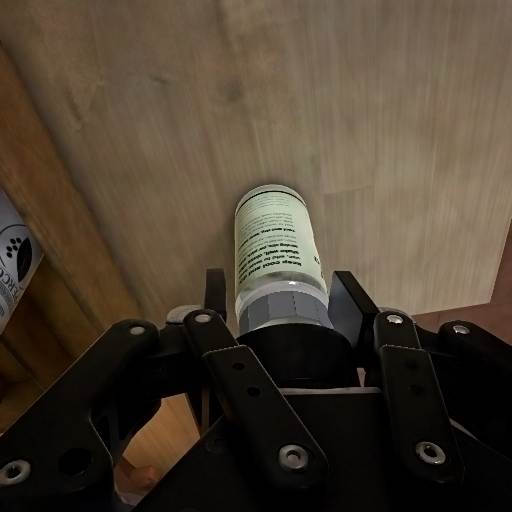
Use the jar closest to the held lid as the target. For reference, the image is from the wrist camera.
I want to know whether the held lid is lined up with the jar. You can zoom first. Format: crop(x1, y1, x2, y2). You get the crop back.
crop(150, 150, 450, 450)
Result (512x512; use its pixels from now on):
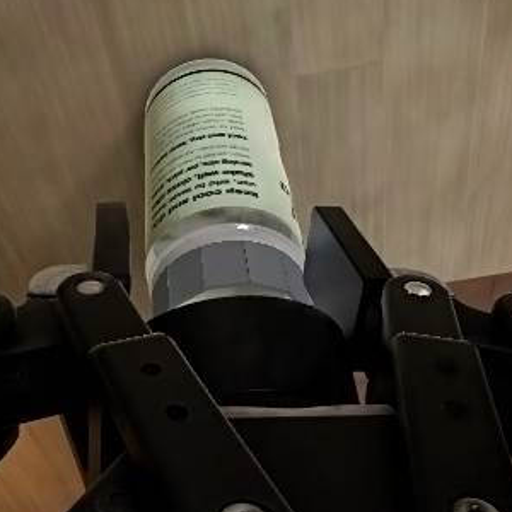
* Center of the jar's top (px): [234, 336]
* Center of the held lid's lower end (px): [230, 359]
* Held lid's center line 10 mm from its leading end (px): [235, 403]
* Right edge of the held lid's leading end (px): [345, 345]
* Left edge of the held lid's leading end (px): [116, 372]
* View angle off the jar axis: 52°
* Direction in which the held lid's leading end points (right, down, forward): [-0.06, -0.73, 0.68]
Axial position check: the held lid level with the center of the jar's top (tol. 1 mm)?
No
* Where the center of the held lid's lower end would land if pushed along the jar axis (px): [218, 266]
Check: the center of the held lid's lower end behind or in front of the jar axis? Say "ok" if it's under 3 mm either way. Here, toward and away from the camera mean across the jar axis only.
In front
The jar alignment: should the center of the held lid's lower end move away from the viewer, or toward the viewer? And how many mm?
27.3 mm away
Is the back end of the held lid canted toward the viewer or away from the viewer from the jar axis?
Away
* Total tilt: 8°
